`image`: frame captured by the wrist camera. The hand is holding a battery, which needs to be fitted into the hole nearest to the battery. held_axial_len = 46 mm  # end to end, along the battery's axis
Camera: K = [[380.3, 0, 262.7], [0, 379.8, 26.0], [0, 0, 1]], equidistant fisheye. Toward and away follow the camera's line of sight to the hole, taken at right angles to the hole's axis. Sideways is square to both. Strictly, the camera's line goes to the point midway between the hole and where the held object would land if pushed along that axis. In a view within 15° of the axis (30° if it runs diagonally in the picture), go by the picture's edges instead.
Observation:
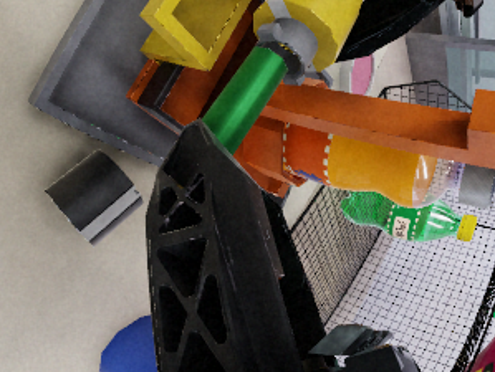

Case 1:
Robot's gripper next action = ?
Swing the battery's back end 8.2° toward the camera, pivoting on its leading end. Shift the battery 2.6 mm right. Then push it straight in.
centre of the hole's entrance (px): (278, 60)
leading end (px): (270, 59)
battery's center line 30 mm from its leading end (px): (222, 129)
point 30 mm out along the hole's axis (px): (235, 125)
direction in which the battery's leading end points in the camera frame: [0.51, -0.69, 0.52]
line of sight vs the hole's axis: 53.1°
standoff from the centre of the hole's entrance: 1.9 mm
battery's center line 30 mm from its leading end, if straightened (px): (225, 125)
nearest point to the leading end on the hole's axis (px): (276, 64)
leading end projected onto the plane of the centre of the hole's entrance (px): (272, 56)
